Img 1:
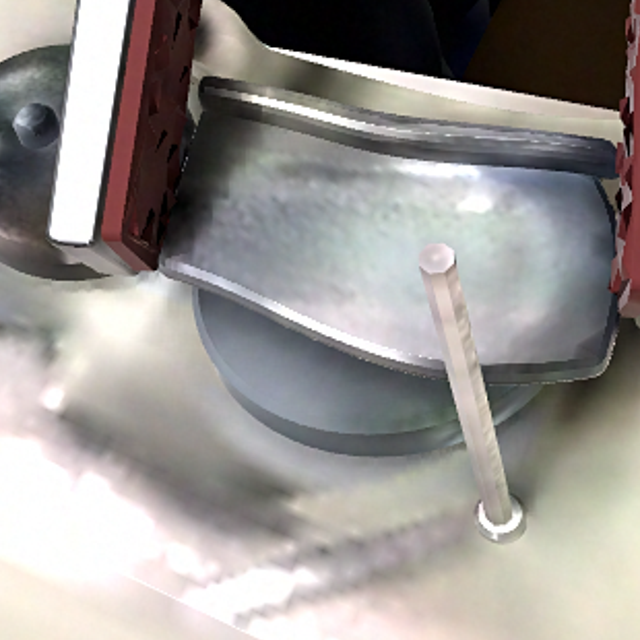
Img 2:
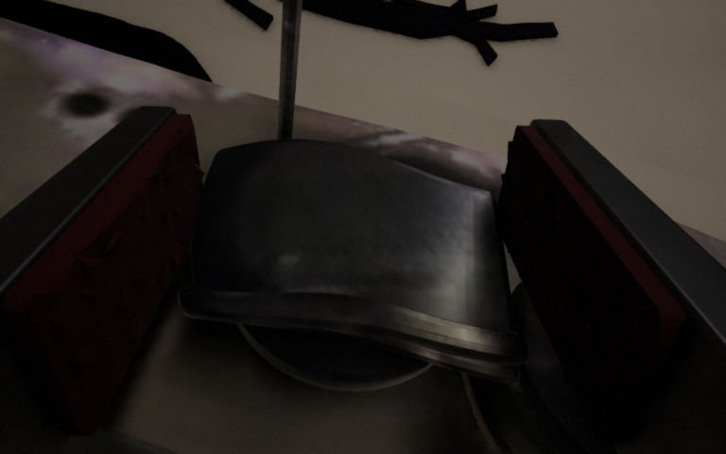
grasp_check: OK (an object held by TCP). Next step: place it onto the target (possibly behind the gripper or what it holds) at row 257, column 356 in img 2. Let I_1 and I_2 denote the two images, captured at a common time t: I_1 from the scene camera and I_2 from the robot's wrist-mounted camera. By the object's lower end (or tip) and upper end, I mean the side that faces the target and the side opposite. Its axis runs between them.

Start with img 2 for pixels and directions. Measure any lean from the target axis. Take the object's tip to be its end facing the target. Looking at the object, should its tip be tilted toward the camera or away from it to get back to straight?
toward
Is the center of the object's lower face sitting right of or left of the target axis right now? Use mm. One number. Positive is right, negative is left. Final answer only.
-0.7
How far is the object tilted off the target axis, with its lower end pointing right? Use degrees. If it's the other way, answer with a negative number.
5
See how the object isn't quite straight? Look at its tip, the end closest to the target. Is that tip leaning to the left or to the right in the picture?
Right
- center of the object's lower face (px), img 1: (377, 239)
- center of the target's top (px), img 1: (377, 266)
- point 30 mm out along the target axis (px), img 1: (326, 82)
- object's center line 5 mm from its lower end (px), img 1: (376, 206)
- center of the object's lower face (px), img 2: (356, 242)
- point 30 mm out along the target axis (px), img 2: (396, 123)
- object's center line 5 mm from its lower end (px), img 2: (357, 228)
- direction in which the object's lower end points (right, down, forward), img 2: [-0.03, 0.43, 0.90]
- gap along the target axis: 4.8 mm
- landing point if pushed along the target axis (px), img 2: (352, 257)
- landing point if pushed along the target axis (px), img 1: (384, 264)
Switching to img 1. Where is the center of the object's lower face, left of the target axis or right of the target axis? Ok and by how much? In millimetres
0.7 mm right
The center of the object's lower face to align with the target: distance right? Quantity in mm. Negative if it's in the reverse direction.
-0.7
